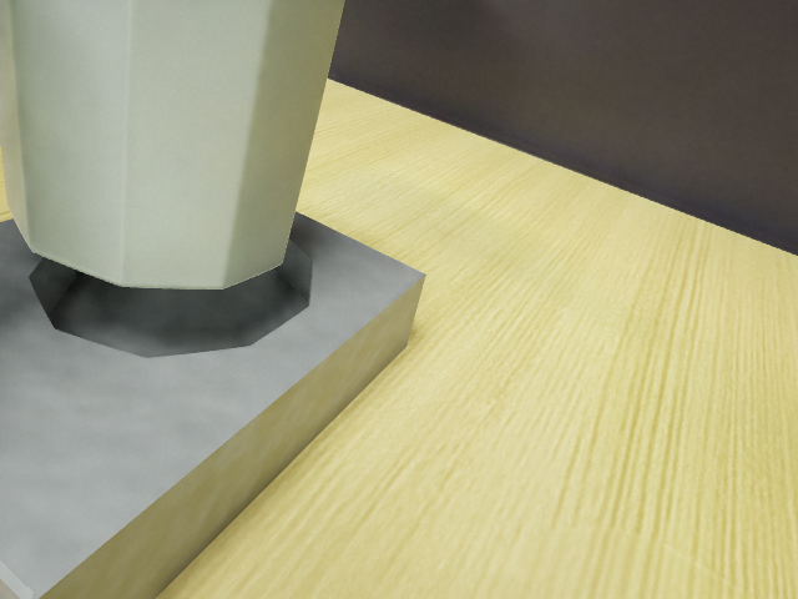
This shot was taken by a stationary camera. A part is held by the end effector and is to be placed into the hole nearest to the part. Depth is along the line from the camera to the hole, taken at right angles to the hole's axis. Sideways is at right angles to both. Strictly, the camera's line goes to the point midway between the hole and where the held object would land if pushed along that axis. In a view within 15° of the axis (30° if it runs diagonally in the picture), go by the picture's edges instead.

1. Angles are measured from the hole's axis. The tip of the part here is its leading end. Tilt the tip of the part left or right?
Right
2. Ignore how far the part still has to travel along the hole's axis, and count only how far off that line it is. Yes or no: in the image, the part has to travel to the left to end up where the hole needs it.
No
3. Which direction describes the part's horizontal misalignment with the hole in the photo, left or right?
Left
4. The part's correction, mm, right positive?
5.6 mm
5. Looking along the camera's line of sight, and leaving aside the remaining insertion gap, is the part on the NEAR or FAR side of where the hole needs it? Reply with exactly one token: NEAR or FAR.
FAR
